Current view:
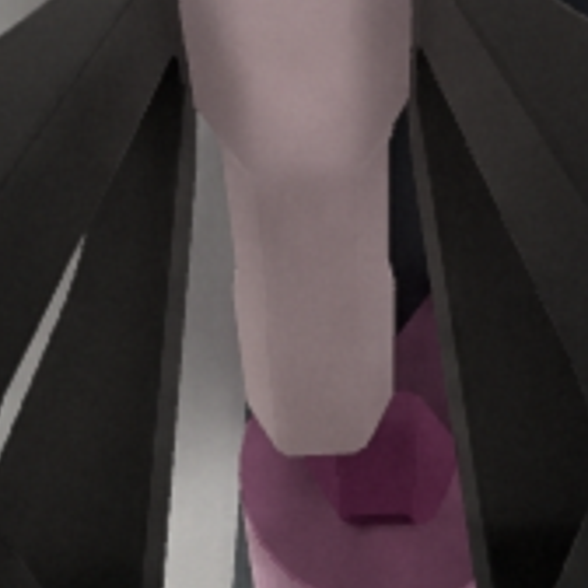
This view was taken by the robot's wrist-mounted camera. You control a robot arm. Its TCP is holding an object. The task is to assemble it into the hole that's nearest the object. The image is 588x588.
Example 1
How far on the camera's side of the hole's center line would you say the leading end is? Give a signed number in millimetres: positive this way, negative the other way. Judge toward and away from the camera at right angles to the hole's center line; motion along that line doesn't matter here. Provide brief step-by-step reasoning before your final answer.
Leading end at (320, 399), hole at (382, 455)
Gap along the axis ≈ 9.3 mm
Pushed straight in, it lands at (322, 438)
Its miss has a component of 17.1 px farther from the camera
Scale that way ≈ 6.84 px/mm
Offset = 17.1 / 6.84 = 2.5 mm
=> -2.5
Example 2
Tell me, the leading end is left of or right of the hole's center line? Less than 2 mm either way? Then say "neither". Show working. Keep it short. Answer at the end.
Leading end at (320, 399), hole at (382, 455)
Gap along the axis ≈ 9.3 mm
Pushed straight in, it lands at (322, 438)
Its miss has a component of 60.1 px left
Scale that way ≈ 7.29 px/mm
Offset = 60.1 / 7.29 = 8.2 mm
=> Left
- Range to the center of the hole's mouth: 13.8 cm
